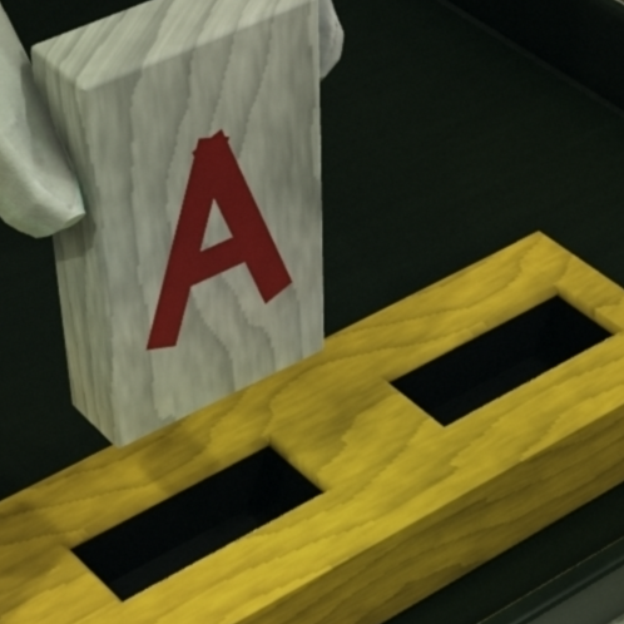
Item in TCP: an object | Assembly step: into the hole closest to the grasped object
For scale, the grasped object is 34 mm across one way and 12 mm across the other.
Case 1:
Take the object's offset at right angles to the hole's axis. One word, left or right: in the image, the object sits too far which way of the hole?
right
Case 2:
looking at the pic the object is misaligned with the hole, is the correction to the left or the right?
to the left
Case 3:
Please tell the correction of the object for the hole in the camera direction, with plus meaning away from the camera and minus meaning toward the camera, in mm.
-3 mm
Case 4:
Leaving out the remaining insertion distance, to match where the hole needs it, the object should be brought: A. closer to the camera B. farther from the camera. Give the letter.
A
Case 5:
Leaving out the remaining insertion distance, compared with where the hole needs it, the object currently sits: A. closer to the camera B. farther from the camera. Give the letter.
B
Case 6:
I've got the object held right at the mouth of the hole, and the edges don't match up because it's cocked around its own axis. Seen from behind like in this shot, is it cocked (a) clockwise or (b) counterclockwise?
a
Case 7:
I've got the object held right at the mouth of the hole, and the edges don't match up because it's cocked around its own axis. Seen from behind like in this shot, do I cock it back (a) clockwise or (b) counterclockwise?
b
